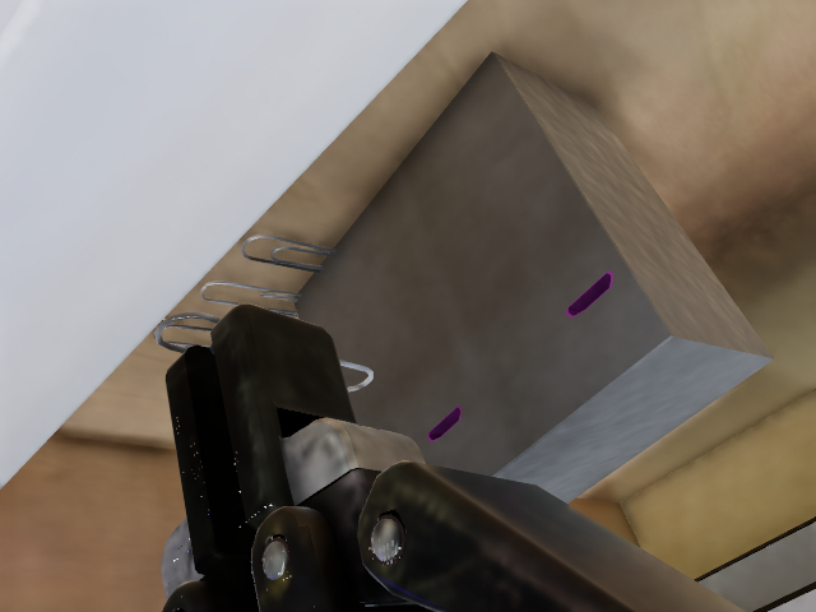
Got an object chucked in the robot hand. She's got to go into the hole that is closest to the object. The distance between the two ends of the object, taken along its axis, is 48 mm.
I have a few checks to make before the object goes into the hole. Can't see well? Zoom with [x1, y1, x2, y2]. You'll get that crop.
[290, 260, 570, 540]
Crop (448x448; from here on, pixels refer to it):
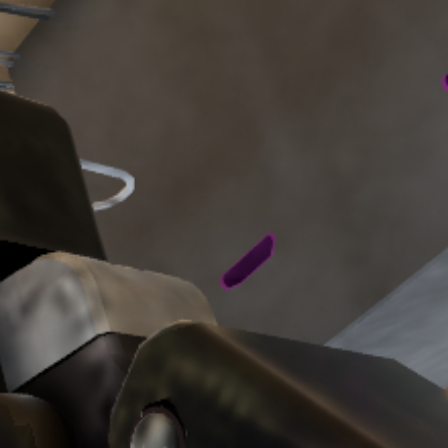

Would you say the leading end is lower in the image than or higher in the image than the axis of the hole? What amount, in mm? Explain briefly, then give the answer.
Leading end at (123, 198), hole at (248, 264)
Gap along the axis ≈ 28.1 mm
Pushed straight in, it lands at (280, 213)
Its miss has a component of 53.0 px up in the image
Scale that way ≈ 7.05 px/mm
Offset = 53.0 / 7.05 = 7.5 mm
Final answer: higher, 7.5 mm

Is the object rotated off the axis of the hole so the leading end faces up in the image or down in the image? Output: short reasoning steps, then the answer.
Leading end at (123, 198)
10 mm back along its center line: (66, 182)
If it were straight, that would be at (59, 191)
The difference has a component of 9.4 px up in the image
At about 8.26 px/mm, that's 9.4 / 8.26 = 1.1 mm
Its tail end leans asin(1.1 / 10) = 6° that way, so its leading end points down in the image
Final answer: down

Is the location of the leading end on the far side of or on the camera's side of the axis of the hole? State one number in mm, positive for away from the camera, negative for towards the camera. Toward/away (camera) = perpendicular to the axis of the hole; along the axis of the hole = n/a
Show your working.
Leading end at (123, 198), hole at (248, 264)
Gap along the axis ≈ 28.1 mm
Pushed straight in, it lands at (280, 213)
Its miss has a component of 28.1 px towards the camera
Scale that way ≈ 4.9 px/mm
Offset = 28.1 / 4.9 = 5.7 mm
Final answer: -5.7

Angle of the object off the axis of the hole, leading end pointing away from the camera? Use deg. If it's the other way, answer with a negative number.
7

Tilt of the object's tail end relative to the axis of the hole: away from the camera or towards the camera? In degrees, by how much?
towards, 7°
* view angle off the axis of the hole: 46°
